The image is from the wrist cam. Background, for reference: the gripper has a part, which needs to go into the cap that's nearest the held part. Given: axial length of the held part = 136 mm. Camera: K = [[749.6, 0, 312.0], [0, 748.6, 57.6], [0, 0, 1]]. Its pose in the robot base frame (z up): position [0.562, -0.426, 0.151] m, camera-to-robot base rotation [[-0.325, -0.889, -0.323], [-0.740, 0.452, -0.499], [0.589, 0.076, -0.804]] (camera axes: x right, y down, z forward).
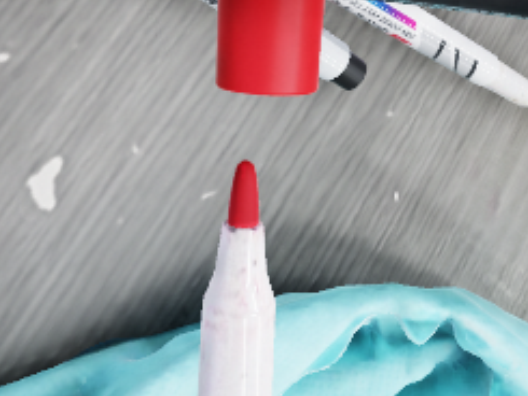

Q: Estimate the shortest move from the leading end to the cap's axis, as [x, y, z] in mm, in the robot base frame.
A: [-0.3, -0.3, 2.8]
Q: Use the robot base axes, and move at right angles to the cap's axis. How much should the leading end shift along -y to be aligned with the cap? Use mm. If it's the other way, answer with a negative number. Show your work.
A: Move right ≈ 1.8 mm, along [-0.39, -0.75, 0.53]
Move farther from the camera ≈ -2.2 mm, along [-0.21, -0.49, -0.84]
y: 1.8 × -0.75 + -2.2 × -0.49 = -0.3 mm
Final answer: +0.3
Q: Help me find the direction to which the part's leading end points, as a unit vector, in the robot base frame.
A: [0.90, -0.44, 0.03]
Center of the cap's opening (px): x=266, y=88
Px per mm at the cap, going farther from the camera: 1.3
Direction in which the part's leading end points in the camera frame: [0.06, -0.99, -0.09]
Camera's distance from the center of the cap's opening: 7.9 cm
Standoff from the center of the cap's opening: 8.4 mm
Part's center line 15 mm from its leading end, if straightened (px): x=239, y=292
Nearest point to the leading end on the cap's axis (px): x=262, y=166
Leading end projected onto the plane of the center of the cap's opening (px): x=249, y=84
